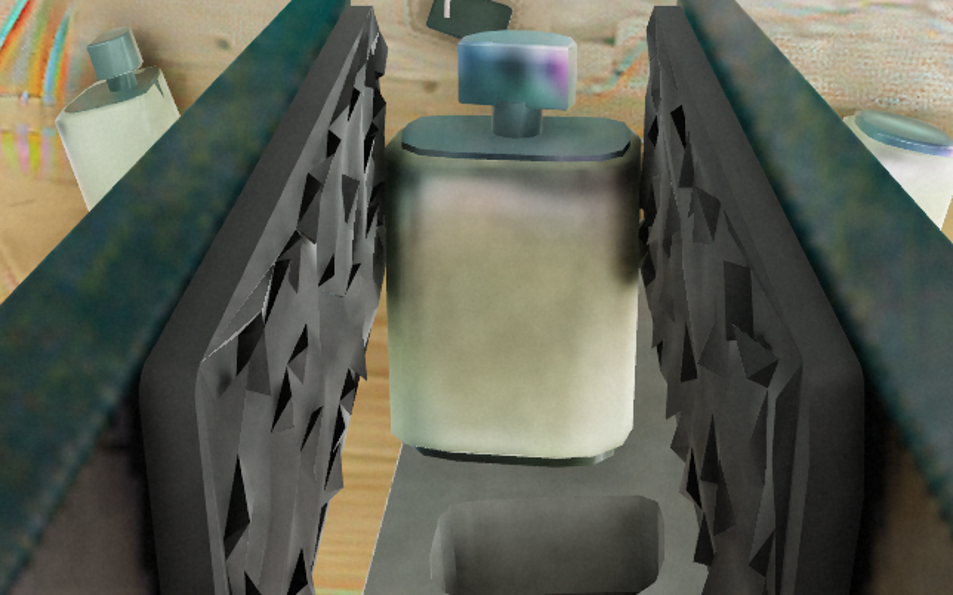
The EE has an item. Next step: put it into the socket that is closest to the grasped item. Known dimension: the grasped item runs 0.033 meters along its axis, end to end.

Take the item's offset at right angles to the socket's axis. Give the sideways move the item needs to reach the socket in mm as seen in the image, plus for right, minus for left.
+3 mm

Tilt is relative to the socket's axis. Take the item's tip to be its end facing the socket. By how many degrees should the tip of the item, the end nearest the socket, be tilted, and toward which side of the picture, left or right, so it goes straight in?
3.5° to the right

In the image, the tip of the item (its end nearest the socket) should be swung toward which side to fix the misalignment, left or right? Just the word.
right

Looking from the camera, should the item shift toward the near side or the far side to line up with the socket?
Far side

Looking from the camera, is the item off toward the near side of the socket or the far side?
Near side

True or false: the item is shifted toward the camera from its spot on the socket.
True

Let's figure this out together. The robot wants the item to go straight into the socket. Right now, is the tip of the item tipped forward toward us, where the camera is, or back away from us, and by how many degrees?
Forward toward us, 4.4 degrees.

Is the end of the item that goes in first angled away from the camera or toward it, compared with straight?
toward

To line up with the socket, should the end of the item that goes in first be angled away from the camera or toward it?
away
